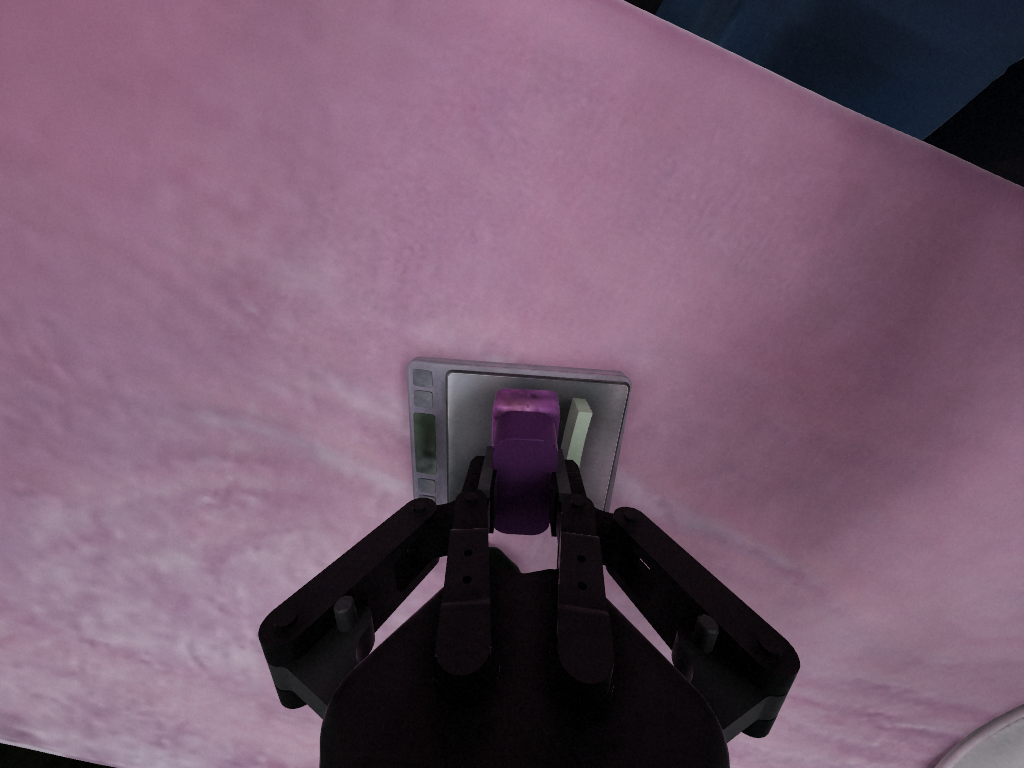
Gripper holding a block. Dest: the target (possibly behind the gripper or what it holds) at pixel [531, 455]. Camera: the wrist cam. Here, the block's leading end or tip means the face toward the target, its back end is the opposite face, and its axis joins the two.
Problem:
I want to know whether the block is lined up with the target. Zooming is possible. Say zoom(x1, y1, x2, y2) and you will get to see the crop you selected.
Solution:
zoom(340, 220, 720, 600)
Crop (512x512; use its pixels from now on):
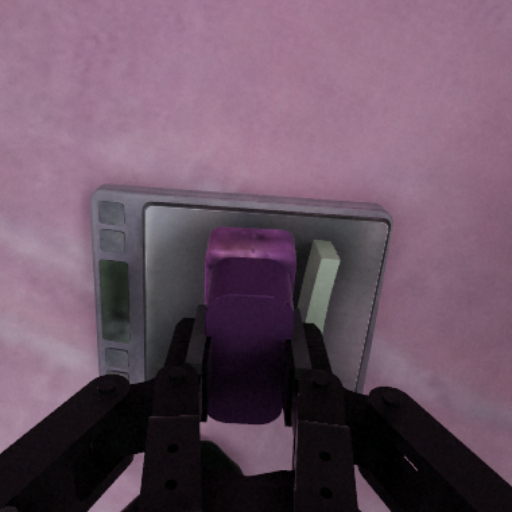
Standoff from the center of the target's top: 7.8 mm
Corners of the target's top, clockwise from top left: (141, 202), (393, 217), (357, 413), (143, 401)
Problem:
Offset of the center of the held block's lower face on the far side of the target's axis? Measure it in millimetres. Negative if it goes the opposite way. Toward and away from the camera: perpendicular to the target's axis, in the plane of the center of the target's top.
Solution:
-16.6
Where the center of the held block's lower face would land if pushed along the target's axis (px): (247, 283)
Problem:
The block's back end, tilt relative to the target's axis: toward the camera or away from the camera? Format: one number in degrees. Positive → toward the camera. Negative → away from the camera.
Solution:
-9.0
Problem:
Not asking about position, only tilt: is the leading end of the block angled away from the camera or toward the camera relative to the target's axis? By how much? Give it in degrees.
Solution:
Toward, 9.0°
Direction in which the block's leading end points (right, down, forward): [0.03, -0.49, 0.87]
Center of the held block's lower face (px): (247, 292)
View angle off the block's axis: 37.8°
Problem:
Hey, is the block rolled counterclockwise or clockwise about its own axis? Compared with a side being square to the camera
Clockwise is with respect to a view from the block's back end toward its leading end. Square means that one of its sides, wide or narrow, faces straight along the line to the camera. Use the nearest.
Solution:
Clockwise
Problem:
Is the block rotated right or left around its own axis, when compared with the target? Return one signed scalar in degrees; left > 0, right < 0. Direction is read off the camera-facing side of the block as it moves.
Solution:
0.9
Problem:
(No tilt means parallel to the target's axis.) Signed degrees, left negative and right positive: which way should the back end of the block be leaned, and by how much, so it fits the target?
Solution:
+1.9°
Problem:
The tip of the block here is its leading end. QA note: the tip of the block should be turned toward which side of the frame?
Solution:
Left
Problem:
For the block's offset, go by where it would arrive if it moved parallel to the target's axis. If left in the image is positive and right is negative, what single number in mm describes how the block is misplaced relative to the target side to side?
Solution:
+3.8 mm
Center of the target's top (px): (258, 316)
